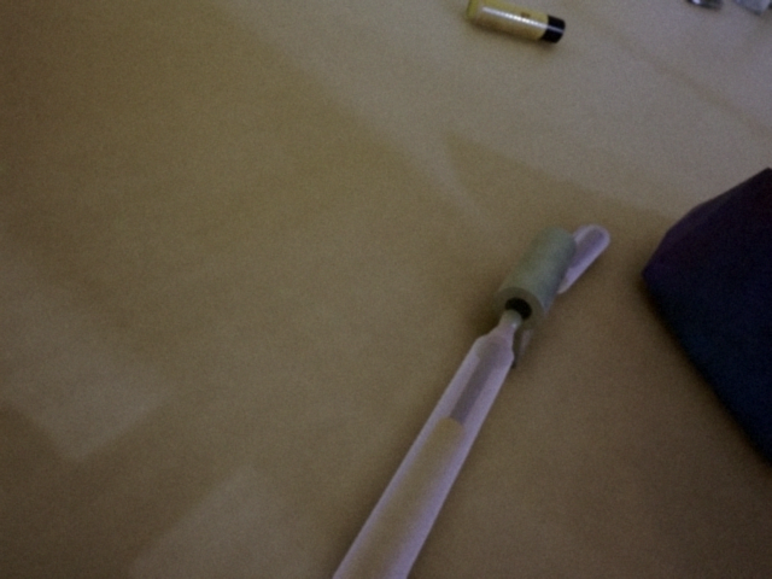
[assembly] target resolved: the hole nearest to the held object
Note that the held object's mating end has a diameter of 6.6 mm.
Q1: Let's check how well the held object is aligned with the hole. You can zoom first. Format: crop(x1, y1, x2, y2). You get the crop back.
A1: crop(440, 270, 570, 400)
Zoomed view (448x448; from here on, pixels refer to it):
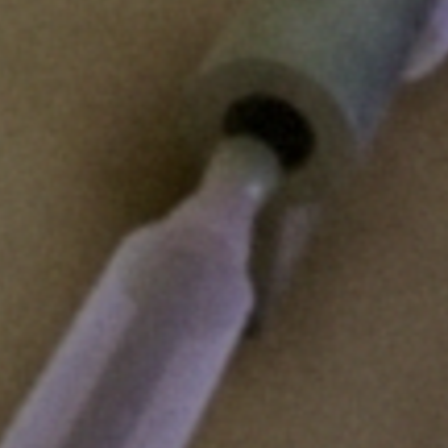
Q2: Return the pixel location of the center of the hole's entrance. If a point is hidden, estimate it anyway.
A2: (267, 134)
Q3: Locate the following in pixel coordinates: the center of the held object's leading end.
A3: (247, 163)
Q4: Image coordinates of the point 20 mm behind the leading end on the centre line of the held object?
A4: (165, 314)
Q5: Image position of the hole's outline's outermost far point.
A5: (250, 166)
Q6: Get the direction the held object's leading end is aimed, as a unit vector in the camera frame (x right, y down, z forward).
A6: [0.47, -0.50, 0.73]
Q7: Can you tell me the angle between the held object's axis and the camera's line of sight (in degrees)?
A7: 38
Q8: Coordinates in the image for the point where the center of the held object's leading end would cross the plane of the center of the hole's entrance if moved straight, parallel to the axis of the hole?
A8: (256, 148)
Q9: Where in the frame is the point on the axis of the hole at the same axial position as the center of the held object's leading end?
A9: (259, 149)
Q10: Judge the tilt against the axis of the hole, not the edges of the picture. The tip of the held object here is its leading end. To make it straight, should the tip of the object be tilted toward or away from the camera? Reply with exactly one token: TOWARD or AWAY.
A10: TOWARD
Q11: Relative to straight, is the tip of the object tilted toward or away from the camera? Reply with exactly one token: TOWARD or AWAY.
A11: AWAY
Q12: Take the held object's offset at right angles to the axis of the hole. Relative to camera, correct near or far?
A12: Near
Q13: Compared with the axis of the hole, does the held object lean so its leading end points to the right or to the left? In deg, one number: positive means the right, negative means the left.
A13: -1
